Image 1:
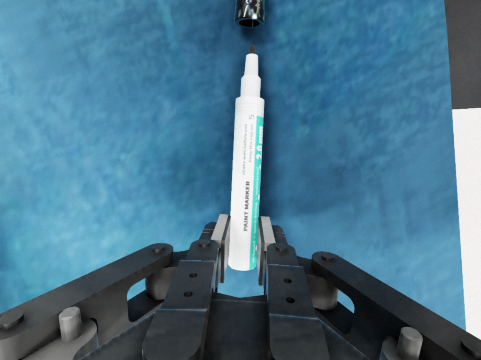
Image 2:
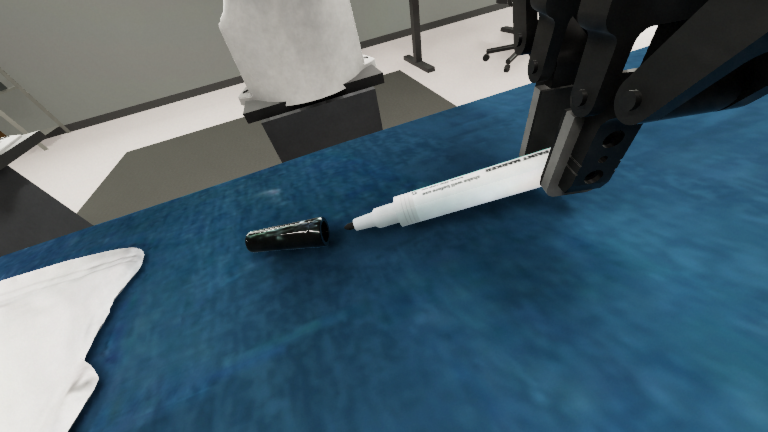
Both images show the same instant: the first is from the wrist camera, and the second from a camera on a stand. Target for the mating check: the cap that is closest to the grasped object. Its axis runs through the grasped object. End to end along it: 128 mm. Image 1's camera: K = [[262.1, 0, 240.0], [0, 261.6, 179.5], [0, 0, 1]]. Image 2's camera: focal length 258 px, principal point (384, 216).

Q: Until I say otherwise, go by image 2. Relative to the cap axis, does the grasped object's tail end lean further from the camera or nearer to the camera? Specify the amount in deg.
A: Nearer, 8 degrees
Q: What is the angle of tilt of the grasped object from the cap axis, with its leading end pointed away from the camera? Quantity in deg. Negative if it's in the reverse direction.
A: 8
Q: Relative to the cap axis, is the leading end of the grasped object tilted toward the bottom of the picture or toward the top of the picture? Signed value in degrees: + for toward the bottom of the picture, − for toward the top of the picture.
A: 8
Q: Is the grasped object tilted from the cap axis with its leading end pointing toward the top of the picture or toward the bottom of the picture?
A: Down
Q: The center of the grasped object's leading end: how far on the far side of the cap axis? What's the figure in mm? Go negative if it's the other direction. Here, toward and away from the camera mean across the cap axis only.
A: 3
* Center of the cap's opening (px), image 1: (249, 23)
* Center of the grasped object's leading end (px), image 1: (252, 44)
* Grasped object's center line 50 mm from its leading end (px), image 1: (248, 132)
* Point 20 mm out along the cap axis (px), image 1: (247, 61)
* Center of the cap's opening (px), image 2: (325, 231)
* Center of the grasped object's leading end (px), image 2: (344, 228)
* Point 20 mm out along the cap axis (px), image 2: (360, 226)
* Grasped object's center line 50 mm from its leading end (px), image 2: (432, 201)
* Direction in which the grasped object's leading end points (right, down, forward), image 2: [-0.93, 0.28, 0.22]
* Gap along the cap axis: 10 mm
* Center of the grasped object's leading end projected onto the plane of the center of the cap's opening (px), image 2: (326, 230)
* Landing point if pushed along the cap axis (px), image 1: (253, 24)
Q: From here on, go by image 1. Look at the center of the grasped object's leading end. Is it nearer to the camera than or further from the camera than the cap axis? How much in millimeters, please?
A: Further, 2 mm
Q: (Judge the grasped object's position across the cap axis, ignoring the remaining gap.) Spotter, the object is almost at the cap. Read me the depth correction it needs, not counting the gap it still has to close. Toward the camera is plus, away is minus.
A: +2 mm
